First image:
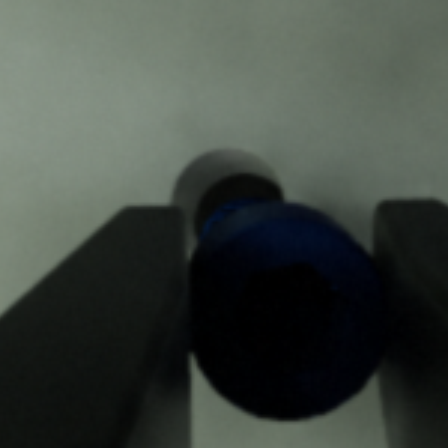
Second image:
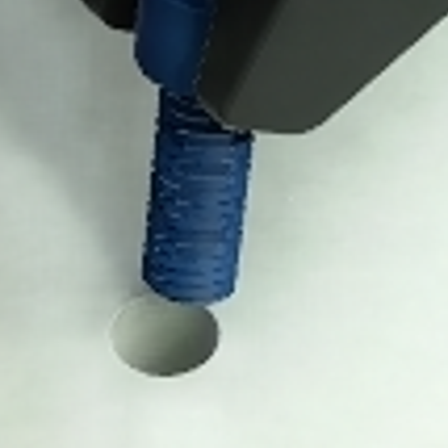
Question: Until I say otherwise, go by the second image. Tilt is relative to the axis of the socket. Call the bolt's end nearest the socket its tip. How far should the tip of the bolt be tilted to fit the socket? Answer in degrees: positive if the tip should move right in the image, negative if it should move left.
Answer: +7°
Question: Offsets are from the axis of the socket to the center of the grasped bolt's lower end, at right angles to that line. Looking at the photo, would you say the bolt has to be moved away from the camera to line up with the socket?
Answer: No
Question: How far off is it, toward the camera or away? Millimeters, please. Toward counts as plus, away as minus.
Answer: -3.6 mm
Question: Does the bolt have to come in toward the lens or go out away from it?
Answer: in
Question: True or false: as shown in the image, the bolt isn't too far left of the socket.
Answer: True
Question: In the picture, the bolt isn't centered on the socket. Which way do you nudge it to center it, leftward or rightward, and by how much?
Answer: Leftward, 2.1 mm
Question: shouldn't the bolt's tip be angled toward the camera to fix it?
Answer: no
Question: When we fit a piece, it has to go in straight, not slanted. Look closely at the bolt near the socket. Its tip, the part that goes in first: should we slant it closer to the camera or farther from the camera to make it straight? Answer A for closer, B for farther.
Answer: B
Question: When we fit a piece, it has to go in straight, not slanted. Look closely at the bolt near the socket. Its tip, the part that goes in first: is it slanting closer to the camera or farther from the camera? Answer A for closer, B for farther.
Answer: A
